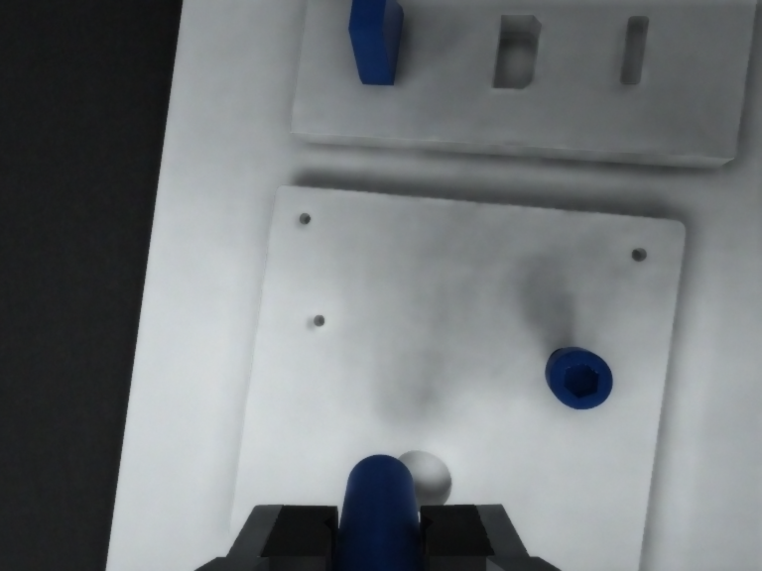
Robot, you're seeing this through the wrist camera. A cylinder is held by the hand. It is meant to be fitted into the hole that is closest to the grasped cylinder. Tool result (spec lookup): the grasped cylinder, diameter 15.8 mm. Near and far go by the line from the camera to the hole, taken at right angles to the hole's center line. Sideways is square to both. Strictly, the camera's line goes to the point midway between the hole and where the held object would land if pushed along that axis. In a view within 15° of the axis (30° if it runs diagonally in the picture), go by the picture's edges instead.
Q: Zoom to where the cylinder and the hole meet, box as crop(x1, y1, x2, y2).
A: crop(250, 331, 490, 571)
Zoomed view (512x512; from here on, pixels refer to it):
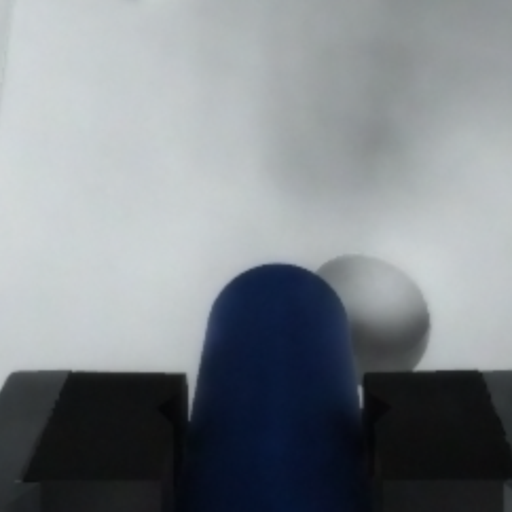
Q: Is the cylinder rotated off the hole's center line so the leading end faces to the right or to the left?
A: left
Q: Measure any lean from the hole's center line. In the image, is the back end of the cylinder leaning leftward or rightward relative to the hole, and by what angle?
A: Rightward, 12.5°
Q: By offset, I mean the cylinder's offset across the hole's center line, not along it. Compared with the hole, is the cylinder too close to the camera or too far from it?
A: Too close
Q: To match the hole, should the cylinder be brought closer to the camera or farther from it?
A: Farther
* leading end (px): [278, 332]
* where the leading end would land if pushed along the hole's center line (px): [310, 273]
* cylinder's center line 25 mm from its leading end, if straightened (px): [211, 454]
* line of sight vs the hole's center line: 23.5 degrees
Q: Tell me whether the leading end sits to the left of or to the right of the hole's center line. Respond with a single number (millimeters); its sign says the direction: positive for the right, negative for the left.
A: -8.5
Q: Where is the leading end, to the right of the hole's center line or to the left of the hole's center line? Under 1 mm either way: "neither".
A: left
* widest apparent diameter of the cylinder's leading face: 143 px
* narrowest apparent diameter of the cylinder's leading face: 141 px
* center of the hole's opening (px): [363, 319]
